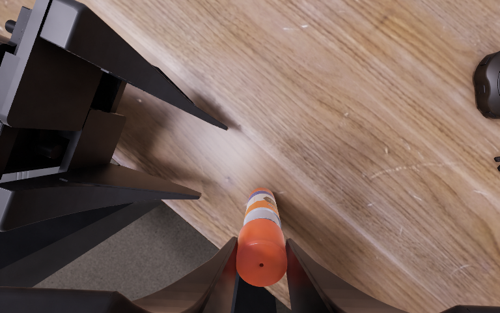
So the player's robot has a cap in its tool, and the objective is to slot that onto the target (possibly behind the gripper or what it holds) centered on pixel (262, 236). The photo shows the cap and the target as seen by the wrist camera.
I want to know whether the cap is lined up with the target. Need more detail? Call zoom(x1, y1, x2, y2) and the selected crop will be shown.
zoom(220, 180, 320, 280)
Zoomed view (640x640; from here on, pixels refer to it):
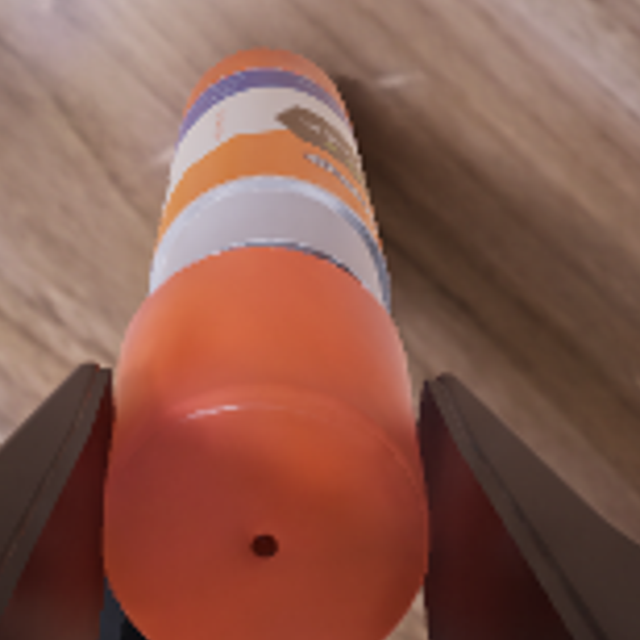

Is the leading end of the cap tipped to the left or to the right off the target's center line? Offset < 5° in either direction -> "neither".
neither

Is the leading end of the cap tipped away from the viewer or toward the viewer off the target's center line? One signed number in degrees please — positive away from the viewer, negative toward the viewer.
-8

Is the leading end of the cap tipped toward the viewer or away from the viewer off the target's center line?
Toward

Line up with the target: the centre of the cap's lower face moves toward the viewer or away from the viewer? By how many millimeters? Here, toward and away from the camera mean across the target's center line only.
Away, 1.8 mm

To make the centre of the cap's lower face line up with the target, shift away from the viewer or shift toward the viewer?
Away

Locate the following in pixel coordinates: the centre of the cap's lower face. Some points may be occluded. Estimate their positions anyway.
(262,381)

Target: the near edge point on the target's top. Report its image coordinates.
(268,239)

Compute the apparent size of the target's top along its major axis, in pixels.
250 px

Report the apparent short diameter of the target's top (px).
239 px

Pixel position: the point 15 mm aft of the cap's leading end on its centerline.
(263,474)

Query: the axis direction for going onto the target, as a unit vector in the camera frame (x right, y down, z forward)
[0.04, -0.07, 1.00]

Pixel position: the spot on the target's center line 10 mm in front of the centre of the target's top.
(271,403)

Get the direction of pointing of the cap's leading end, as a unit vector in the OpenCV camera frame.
[0.04, -0.20, 0.98]

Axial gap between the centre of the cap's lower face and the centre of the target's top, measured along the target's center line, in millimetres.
9.3 mm

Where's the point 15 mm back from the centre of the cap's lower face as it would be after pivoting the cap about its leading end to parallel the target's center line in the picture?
(262,451)

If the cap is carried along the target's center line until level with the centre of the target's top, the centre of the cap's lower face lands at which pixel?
(261,344)
